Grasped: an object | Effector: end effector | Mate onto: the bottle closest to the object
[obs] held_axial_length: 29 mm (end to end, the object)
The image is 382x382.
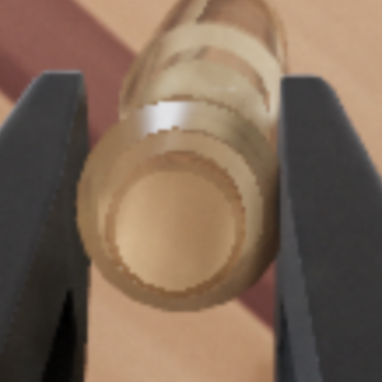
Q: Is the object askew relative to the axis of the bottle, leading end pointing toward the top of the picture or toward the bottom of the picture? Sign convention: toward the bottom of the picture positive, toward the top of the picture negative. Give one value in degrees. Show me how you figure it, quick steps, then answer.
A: Leading end at x=186, y=191
20 mm back along its center line: x=178, y=215
If it were straight, that would be at x=168, y=250
The difference has a component of 34.5 px toward the top of the picture
At about 15.99 px/mm, that's 34.5 / 15.99 = 2.2 mm
Its back end leans asin(2.2 / 20) = 6° that way, so its leading end points toward the bottom of the picture
Answer: 6
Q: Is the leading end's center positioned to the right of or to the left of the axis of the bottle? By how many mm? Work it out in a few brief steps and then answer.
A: Leading end at x=186, y=191, bottle at x=199, y=130
Gap along the axis ≈ 2.8 mm
Pushed straight on, it lands at x=188, y=184
Its miss has a component of 11.3 px to the left
Scale that way ≈ 13.46 px/mm
Offset = 11.3 / 13.46 = 0.8 mm
Answer: Left, 0.8 mm
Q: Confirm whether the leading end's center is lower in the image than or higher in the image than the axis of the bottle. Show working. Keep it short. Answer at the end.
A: Leading end at x=186, y=191, bottle at x=199, y=130
Gap along the axis ≈ 2.8 mm
Pushed straight on, it lands at x=188, y=184
Its miss has a component of 53.6 px toward the bottom of the picture
Scale that way ≈ 13.31 px/mm
Offset = 53.6 / 13.31 = 4.0 mm
Answer: Lower
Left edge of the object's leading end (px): x=90, y=190
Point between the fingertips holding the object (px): x=183, y=134
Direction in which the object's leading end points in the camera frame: [0.01, -0.02, 1.00]
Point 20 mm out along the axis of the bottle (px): x=184, y=178
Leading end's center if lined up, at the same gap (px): x=198, y=136
